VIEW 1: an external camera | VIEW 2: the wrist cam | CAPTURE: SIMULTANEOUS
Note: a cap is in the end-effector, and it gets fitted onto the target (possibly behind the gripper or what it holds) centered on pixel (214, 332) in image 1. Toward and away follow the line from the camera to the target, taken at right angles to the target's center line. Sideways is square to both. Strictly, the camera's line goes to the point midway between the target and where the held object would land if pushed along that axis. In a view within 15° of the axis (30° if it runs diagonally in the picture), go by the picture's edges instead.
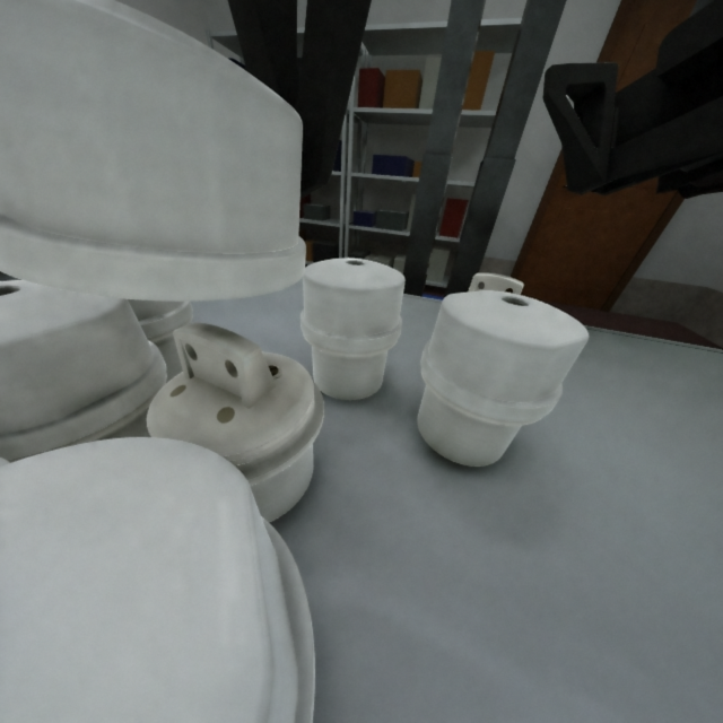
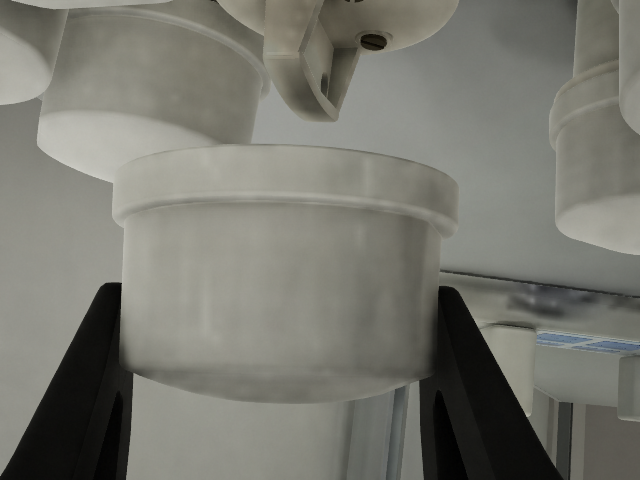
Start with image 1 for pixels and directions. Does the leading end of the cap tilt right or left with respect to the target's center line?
left
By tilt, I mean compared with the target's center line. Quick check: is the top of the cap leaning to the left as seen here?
No.
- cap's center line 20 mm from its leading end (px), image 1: (161, 130)
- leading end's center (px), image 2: (288, 189)
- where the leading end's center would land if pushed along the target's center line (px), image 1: (204, 324)
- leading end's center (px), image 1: (183, 253)
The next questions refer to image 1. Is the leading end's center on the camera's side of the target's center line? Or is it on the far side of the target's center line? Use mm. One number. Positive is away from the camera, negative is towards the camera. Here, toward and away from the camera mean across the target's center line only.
5.5
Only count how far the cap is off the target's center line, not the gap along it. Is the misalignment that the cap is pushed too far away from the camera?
Yes
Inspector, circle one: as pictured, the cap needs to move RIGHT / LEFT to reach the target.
Right
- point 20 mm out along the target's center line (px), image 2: (286, 221)
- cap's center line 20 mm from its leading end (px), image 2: (283, 323)
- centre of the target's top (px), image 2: (302, 103)
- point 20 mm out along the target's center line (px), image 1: (188, 240)
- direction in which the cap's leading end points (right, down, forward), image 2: [0.03, -0.99, 0.15]
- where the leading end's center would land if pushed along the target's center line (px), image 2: (301, 88)
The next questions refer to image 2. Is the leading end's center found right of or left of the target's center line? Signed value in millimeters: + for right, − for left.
-0.4
